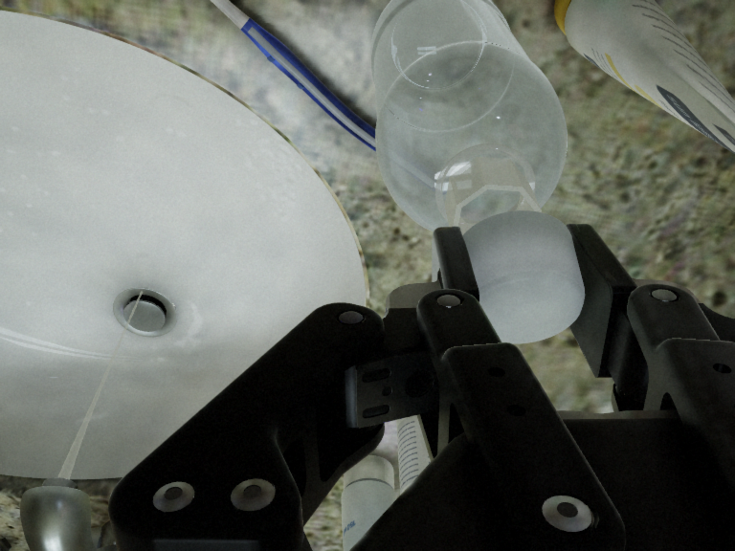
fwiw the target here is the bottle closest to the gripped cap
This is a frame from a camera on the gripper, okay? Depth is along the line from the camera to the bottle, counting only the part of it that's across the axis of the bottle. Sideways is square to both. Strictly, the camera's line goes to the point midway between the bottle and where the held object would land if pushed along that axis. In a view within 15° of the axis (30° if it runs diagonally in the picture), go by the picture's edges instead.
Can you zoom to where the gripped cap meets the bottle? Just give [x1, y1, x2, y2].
[440, 150, 630, 340]
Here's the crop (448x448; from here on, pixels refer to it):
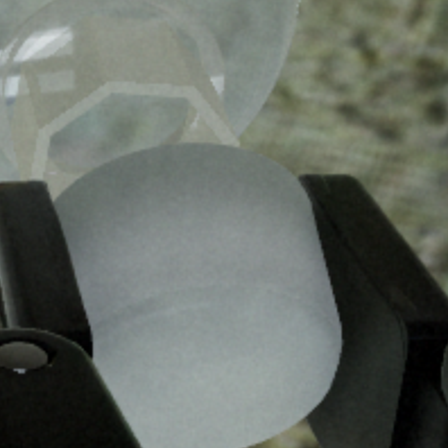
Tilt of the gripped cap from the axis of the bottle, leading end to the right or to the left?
right
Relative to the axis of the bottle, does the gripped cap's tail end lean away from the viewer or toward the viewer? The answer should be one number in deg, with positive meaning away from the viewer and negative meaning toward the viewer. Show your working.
If it were straight, the gripped cap would be seen about 35° from end-on
It's seen about 49° from end-on
Its tail end leans 49 - 35 = 14° away from the viewer, so its leading end points toward the viewer
Final answer: 14
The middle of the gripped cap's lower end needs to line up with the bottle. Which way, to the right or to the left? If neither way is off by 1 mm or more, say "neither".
left
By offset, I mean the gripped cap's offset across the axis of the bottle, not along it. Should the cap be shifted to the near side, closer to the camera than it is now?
Yes
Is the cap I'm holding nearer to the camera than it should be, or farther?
It's farther than it should be.
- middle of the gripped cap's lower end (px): [170, 239]
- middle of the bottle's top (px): [131, 173]
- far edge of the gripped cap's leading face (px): [199, 319]
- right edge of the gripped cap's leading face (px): [311, 205]
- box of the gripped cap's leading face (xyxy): [32, 141, 311, 324]
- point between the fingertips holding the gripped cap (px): [160, 260]
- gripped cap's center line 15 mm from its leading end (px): [192, 352]
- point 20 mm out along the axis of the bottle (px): [163, 277]
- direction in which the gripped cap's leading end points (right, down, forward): [0.00, -0.77, 0.64]
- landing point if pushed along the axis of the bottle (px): [154, 189]
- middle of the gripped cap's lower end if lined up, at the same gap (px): [147, 223]
